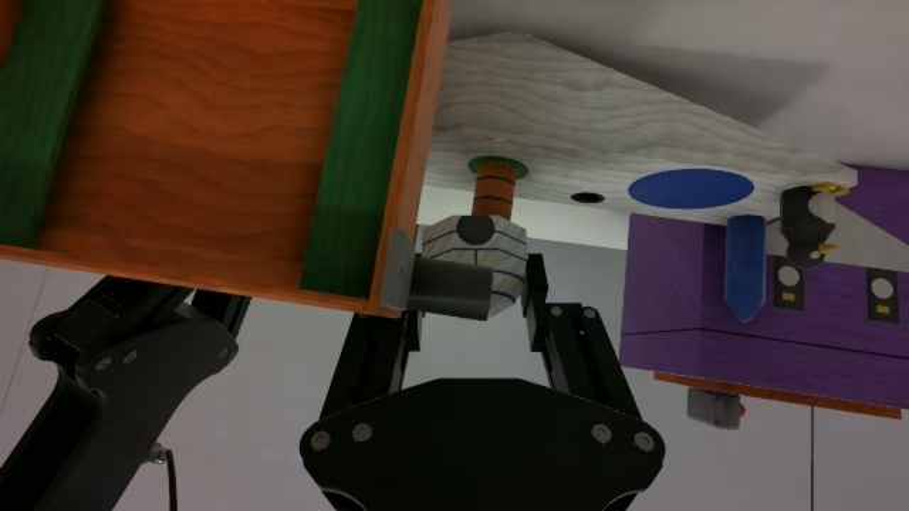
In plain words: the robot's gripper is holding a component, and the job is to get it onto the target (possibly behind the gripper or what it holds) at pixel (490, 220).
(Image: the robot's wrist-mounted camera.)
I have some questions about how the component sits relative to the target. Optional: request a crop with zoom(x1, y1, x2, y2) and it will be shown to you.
zoom(400, 130, 550, 280)
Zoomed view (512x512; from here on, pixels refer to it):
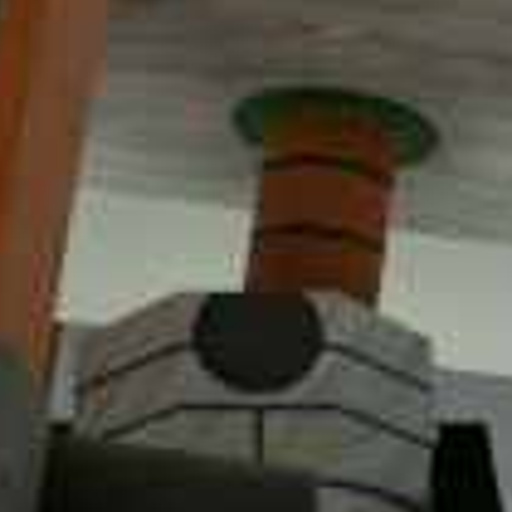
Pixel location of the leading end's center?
(251, 368)
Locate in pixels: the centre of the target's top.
(309, 307)
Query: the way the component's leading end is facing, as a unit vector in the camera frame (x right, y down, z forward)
[0.00, -0.93, 0.38]
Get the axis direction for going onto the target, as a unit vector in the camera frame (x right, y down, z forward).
[0.15, -0.97, 0.19]
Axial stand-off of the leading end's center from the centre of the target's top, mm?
7.6 mm
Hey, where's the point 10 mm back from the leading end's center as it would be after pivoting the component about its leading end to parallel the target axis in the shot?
(238, 455)
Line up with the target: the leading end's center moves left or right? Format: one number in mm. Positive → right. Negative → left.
5.5
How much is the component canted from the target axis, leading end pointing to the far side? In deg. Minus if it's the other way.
11
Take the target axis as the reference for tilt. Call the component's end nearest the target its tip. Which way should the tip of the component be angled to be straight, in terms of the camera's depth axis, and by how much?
Toward the camera, 11°
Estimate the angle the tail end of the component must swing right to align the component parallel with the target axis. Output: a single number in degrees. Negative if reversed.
-8
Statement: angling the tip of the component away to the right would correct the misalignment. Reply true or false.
true
